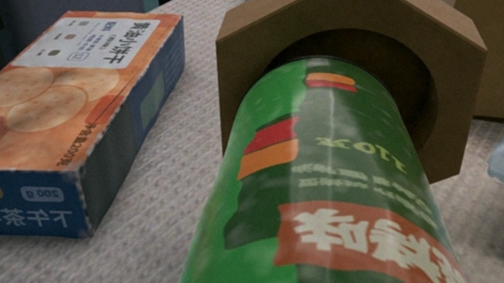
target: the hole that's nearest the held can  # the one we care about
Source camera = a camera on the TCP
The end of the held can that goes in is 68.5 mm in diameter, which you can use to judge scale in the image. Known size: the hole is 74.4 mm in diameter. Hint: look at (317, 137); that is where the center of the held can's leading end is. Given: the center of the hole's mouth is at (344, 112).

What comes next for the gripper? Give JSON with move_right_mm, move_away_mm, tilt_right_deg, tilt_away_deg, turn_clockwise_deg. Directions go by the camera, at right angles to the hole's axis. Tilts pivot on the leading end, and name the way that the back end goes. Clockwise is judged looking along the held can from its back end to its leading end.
{"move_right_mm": 11.0, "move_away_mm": -6.6, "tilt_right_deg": -1, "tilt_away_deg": 11, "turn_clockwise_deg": 0}
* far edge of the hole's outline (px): (344, 182)
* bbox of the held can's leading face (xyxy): [233, 54, 403, 209]
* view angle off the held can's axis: 24 deg
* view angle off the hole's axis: 33 deg
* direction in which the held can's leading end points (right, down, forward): [0.07, -0.38, 0.92]
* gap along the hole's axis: 8 mm
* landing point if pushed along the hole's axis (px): (317, 125)
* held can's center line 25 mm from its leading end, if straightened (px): (316, 176)
